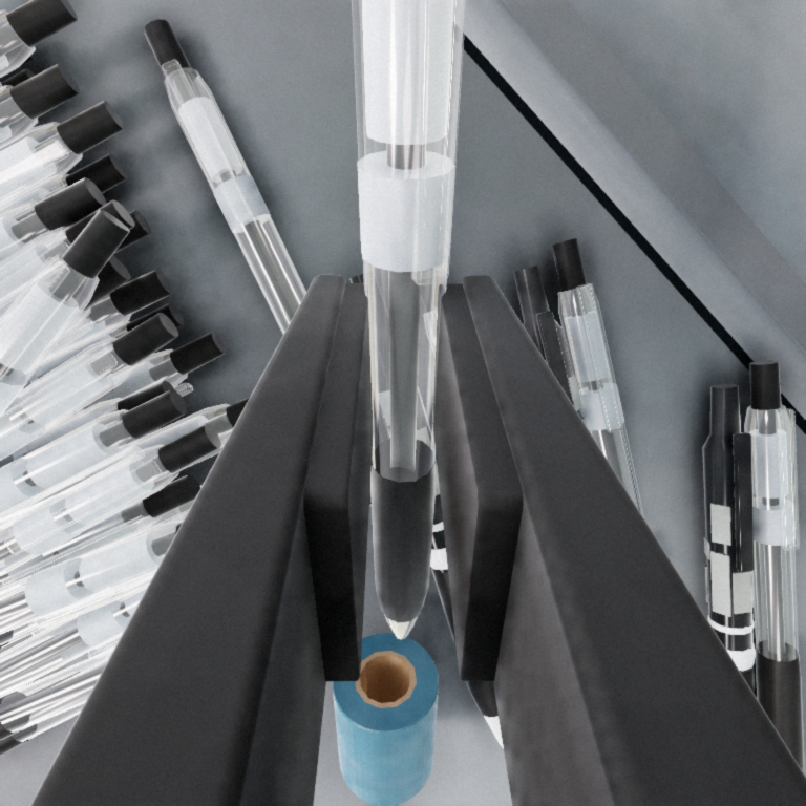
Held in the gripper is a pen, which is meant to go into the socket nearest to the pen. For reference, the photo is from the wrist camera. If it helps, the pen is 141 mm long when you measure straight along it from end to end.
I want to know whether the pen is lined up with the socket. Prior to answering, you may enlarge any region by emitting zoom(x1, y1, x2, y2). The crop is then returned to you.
zoom(240, 460, 530, 750)
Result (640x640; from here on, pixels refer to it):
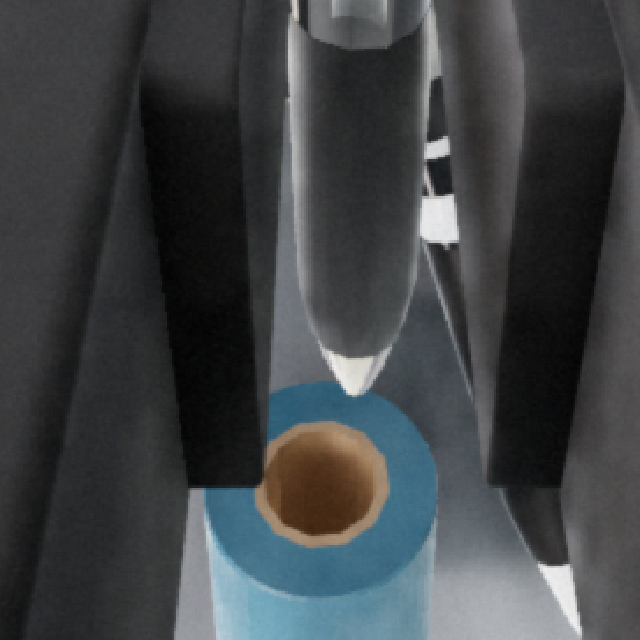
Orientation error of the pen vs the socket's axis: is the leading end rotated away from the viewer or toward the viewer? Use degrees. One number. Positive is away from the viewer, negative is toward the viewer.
+10
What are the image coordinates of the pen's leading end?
x=355, y=386
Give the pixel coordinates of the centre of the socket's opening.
x=321, y=481
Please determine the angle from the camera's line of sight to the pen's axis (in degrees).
27
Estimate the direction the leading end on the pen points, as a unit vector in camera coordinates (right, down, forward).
[-0.01, 0.77, 0.64]
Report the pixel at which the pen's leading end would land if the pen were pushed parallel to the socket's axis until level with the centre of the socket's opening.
x=354, y=480
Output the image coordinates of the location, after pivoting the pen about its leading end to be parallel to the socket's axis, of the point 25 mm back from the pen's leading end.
x=357, y=210
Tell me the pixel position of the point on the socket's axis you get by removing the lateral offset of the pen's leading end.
x=319, y=387
